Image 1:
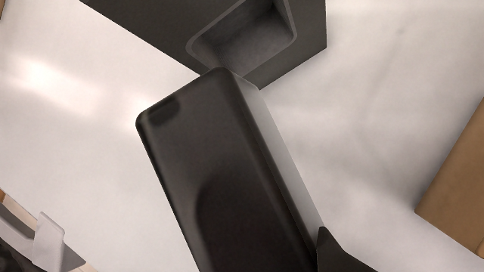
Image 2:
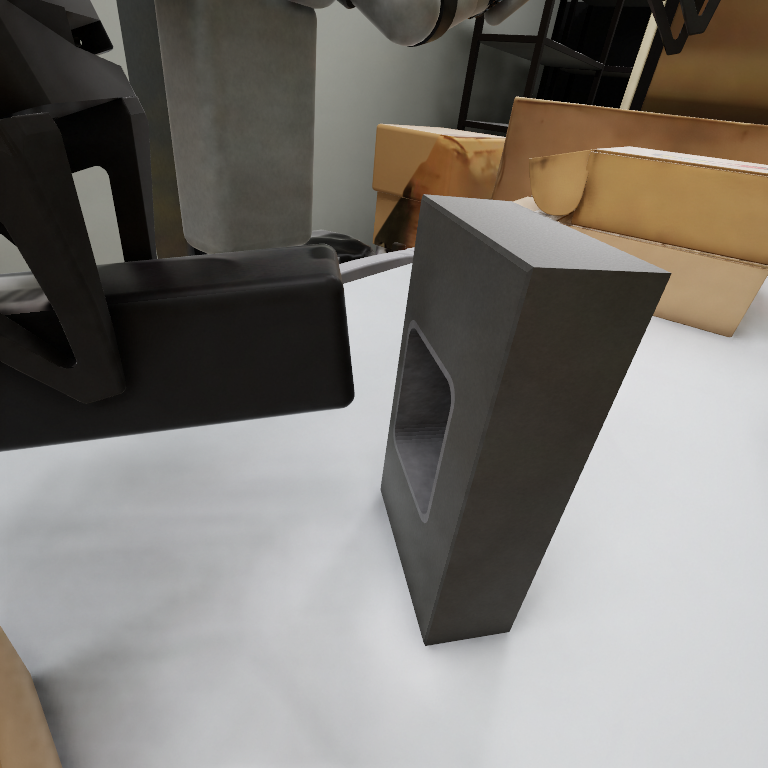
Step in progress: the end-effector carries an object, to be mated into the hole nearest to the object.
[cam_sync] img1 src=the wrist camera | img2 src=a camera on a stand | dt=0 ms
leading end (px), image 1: [200, 97]
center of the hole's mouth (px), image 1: [248, 42]
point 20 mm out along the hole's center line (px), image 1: [265, 72]
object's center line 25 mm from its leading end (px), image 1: [224, 146]
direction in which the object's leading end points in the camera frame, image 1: [-0.43, -0.90, 0.07]
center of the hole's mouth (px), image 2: [417, 419]
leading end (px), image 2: [345, 323]
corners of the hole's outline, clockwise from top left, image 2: [411, 321], [454, 391], [424, 522], [393, 437]
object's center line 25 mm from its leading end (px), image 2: [278, 330]
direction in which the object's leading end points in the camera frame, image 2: [0.99, -0.12, 0.10]
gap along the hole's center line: 23.6 mm
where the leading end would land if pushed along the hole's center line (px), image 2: [406, 323]
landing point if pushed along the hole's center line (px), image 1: [181, 56]
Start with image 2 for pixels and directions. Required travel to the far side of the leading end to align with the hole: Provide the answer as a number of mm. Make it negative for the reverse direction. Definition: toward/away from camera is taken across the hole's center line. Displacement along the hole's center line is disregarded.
-12.6
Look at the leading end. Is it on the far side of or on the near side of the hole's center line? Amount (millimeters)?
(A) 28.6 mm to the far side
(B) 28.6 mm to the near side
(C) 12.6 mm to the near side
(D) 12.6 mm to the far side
D
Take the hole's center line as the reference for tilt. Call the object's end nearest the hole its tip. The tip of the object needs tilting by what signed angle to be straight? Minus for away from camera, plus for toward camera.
-8°
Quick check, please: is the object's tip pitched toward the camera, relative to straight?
Yes
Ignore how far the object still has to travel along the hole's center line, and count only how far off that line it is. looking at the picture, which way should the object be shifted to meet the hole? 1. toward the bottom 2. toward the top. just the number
1
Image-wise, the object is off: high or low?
High
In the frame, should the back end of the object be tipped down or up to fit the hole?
up
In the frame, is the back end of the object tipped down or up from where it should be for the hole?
down
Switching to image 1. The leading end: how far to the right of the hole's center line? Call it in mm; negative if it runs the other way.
-33.3
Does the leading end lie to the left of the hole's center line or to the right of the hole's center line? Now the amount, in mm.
33.3 mm left
